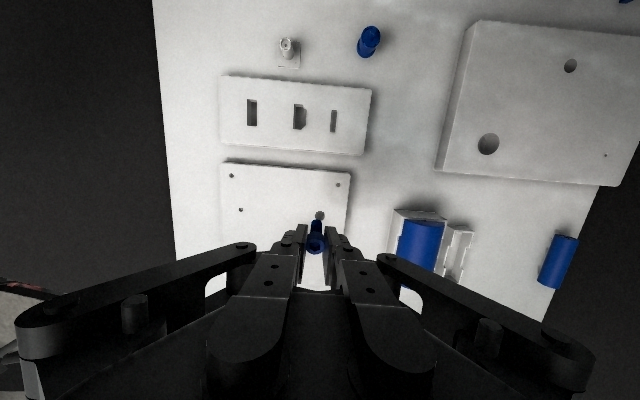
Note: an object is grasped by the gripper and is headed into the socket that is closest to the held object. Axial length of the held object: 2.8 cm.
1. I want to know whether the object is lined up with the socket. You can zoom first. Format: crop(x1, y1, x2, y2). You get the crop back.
crop(260, 180, 360, 280)
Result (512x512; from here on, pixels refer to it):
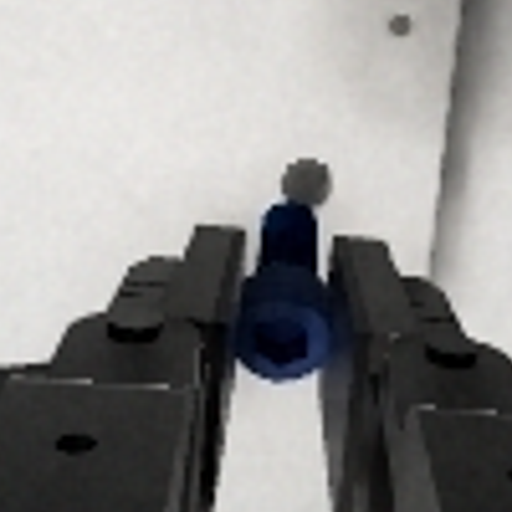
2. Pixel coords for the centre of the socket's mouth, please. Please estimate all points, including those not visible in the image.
(307, 184)
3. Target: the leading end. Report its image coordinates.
(289, 222)
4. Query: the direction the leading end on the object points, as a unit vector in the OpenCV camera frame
[0.02, -0.42, 0.91]
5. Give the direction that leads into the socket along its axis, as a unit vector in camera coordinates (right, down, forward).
[-0.01, -0.24, 0.97]
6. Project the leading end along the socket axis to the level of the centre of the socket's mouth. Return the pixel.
(291, 169)
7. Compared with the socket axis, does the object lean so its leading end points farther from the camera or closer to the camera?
Closer
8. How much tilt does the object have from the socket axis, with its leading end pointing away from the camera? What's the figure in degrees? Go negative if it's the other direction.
-10.8
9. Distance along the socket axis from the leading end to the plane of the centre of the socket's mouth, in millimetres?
Unclear from this far: roughly 12 to 31 mm. A closer look would settle it.
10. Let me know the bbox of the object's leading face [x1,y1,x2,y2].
[261, 198, 317, 246]
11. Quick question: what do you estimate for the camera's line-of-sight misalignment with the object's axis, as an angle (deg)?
31.5°
